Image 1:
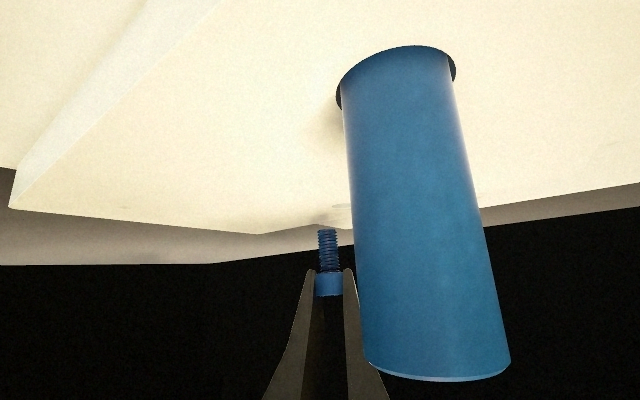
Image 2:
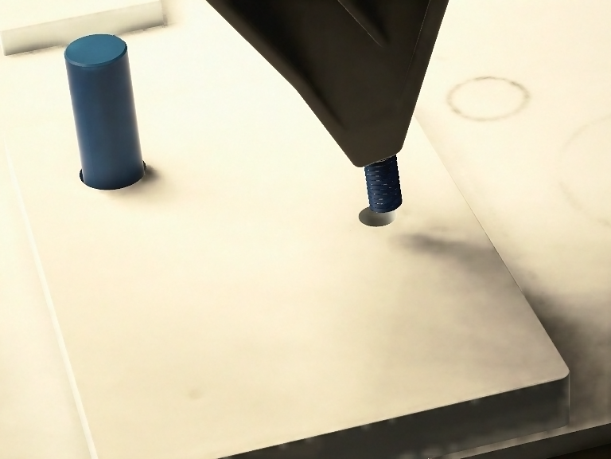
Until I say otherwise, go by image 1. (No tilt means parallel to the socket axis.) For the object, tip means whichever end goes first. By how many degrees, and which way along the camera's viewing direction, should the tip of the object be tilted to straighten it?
3.8° toward the camera

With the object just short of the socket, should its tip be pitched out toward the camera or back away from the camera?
Out toward the camera

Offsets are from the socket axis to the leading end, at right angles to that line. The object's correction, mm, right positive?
7.3 mm

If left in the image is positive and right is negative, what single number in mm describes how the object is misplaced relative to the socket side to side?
+7.3 mm

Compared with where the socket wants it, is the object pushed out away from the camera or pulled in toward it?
Pushed out

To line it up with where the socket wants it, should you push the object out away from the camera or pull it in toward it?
Pull in

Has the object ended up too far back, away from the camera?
Yes
